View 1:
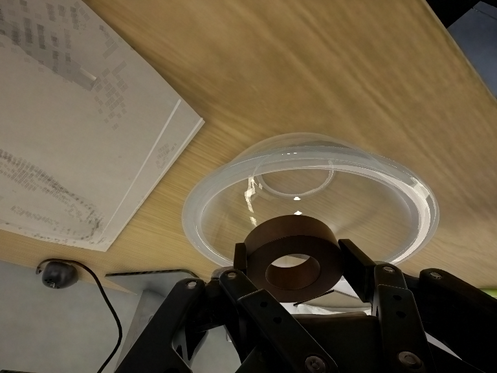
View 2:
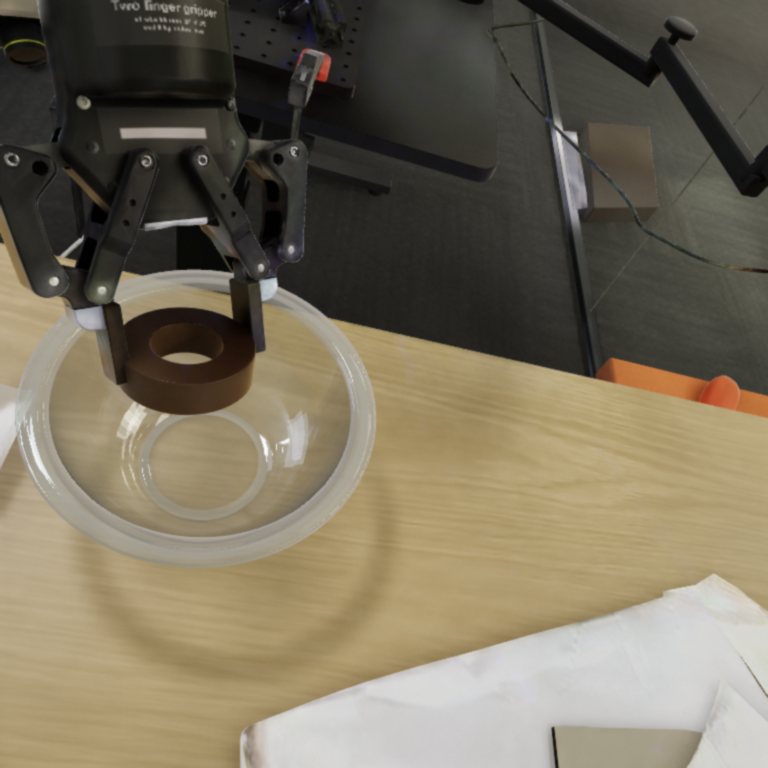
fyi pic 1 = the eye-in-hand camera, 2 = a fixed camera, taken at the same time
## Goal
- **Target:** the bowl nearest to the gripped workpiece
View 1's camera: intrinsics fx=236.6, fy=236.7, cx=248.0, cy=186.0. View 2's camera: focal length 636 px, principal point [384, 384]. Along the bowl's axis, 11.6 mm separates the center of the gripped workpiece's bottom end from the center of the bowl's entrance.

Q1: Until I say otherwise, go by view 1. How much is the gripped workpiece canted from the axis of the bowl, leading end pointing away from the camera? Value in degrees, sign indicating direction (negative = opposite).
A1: 16

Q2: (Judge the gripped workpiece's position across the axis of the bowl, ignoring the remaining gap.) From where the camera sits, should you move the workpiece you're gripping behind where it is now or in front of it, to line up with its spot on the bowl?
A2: Behind

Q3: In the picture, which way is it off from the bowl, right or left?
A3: left

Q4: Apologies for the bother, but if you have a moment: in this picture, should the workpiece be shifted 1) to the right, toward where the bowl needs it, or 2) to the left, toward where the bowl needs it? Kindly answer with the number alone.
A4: 1

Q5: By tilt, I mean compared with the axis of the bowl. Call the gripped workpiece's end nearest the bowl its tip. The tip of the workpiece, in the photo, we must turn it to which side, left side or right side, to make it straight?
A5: right
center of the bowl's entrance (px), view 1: [298, 242]
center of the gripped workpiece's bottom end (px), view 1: [288, 250]
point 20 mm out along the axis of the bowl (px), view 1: [300, 268]
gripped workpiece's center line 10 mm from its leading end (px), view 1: [290, 262]
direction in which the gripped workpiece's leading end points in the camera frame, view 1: [-0.03, -0.54, 0.84]
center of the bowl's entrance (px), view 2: [210, 394]
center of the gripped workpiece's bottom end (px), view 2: [186, 373]
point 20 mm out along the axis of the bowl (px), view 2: [212, 372]
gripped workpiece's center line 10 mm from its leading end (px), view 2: [187, 357]
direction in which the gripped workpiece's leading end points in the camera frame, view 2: [-0.20, 0.79, 0.59]
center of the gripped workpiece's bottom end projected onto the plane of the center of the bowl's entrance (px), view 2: [186, 386]
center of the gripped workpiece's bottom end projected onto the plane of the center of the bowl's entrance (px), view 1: [287, 235]

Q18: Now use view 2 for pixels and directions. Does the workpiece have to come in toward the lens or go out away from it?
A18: in
